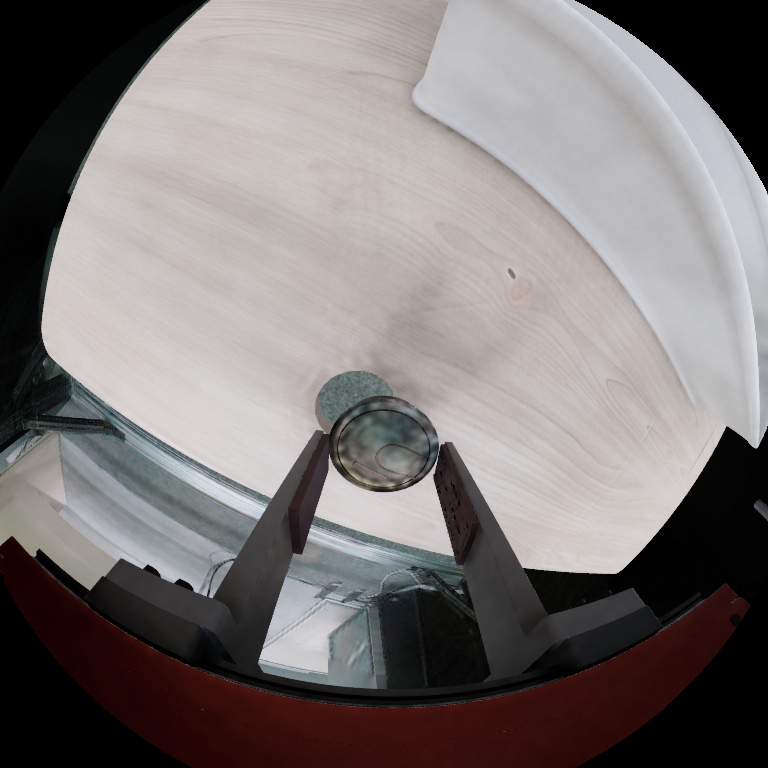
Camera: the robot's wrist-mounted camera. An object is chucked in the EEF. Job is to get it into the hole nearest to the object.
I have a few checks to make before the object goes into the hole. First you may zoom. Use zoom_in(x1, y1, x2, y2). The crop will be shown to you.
zoom_in(260, 320, 490, 550)
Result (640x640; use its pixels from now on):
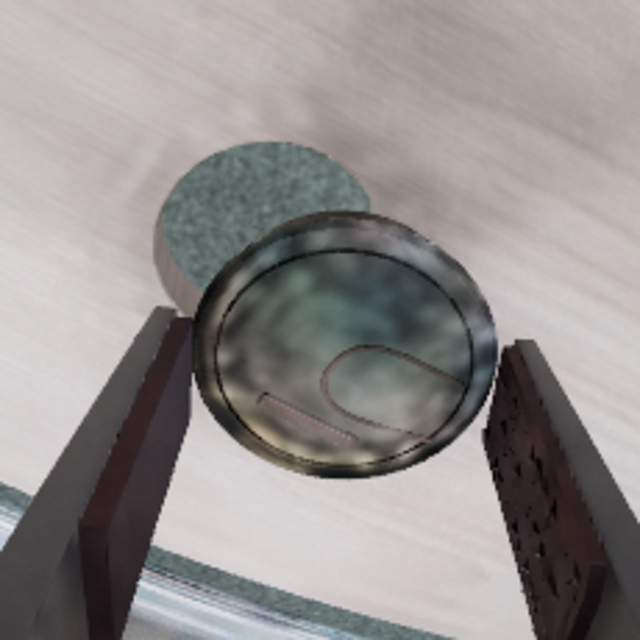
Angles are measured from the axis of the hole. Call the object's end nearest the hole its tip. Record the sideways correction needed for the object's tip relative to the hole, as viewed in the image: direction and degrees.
Left, 6.7°
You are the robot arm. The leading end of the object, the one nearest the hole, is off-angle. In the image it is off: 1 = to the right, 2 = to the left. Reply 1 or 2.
1
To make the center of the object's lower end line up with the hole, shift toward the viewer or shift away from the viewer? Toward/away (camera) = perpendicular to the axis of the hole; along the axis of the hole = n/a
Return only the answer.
toward
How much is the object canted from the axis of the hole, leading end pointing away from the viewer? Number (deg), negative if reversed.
0.9
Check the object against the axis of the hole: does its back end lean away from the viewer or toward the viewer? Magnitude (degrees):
toward, 0.9°
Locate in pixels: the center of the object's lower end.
(342, 322)
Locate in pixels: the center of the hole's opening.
(268, 251)
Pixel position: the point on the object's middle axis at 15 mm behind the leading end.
(341, 370)
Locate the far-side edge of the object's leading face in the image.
(353, 420)
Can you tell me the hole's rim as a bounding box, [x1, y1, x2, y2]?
[154, 141, 382, 349]
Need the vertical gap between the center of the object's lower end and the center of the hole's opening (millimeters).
23 mm
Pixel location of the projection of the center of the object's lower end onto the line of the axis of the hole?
(271, 307)
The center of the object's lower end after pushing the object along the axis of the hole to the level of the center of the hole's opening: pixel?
(331, 265)
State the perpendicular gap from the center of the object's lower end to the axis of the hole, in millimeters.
13 mm
